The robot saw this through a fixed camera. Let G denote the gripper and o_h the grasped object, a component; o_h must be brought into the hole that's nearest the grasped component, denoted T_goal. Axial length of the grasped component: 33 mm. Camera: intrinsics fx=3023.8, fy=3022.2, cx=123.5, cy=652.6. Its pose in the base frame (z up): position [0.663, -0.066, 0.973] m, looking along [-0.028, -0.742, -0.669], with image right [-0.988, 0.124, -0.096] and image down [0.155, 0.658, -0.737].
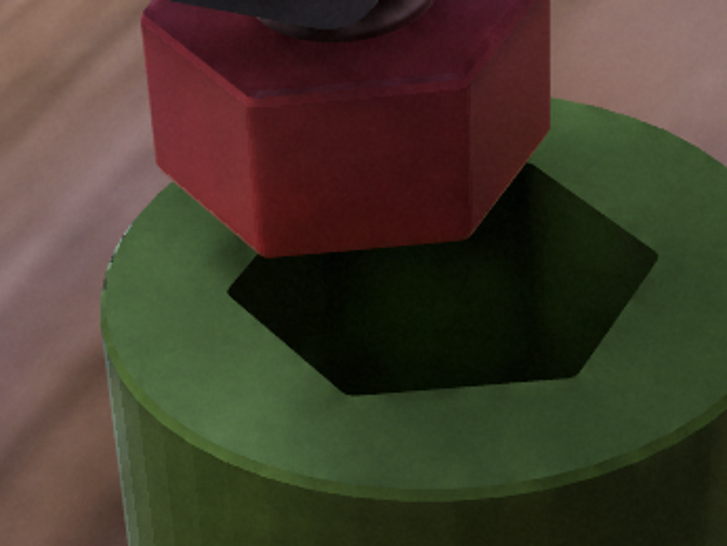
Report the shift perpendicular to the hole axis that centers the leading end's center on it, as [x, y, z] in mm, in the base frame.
[-5.0, 4.0, 0.0]

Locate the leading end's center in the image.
x=352, y=153

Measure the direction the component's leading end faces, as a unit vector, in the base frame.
[0.00, -0.01, -1.00]

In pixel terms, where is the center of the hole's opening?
x=442, y=273

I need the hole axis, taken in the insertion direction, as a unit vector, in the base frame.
[0.00, 0.00, -1.00]

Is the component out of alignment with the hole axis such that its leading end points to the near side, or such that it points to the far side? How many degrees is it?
Far side, 1°

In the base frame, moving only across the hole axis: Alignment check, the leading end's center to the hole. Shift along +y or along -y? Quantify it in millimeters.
+y, 4.0 mm

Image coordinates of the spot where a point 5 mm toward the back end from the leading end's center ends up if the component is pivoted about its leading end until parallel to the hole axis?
x=349, y=88

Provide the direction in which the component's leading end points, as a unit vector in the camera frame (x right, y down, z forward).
[0.10, 0.73, 0.68]

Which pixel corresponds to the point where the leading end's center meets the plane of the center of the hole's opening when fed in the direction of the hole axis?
x=358, y=251

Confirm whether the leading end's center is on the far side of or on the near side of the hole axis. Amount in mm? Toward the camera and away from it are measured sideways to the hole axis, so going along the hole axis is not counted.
Far side, 3.1 mm

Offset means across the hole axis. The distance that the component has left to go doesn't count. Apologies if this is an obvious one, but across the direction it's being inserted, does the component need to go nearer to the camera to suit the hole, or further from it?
nearer

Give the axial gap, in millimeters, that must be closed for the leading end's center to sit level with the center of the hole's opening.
7.8 mm

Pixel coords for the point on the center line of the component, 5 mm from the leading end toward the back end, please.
x=349, y=89

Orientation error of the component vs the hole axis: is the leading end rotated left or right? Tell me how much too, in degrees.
0°
